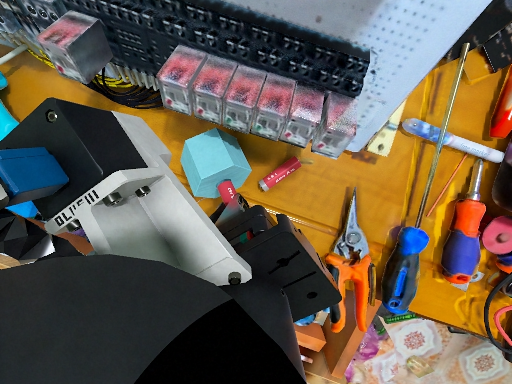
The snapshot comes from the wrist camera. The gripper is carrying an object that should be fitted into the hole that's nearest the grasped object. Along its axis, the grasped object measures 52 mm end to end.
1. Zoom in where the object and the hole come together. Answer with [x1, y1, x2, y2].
[170, 140, 270, 240]
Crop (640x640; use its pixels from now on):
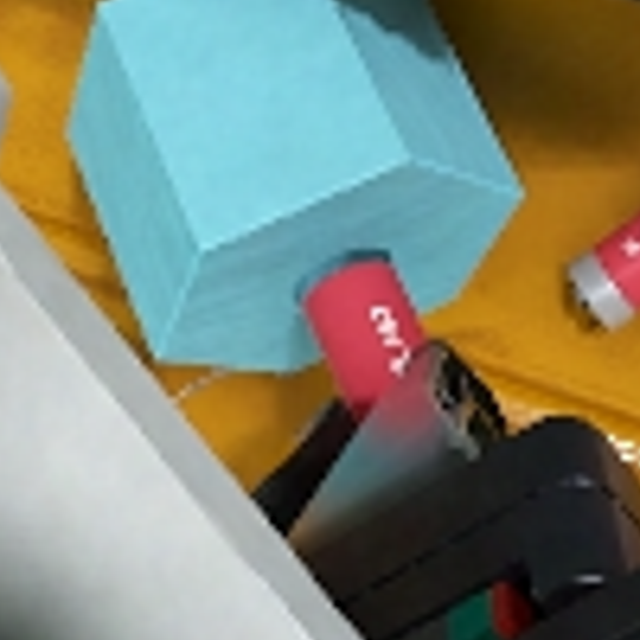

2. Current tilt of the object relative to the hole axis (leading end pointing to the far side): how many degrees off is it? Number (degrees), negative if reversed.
-2

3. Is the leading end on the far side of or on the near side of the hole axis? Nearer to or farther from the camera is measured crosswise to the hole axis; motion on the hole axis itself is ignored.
near side

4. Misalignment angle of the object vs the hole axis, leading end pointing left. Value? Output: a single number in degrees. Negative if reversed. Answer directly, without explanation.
1

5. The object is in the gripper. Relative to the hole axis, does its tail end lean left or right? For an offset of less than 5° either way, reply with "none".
none

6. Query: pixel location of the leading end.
[346, 283]

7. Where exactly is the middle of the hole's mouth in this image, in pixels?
[343, 278]

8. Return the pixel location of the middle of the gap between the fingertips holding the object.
[405, 406]

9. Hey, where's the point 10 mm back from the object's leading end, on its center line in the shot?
[374, 343]

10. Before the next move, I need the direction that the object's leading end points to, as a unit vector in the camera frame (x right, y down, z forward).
[-0.43, -0.85, 0.31]

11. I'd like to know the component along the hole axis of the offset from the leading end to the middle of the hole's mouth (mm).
5

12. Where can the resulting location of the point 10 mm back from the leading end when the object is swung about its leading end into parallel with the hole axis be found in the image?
[373, 343]

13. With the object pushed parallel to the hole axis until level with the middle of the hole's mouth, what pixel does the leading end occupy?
[332, 253]
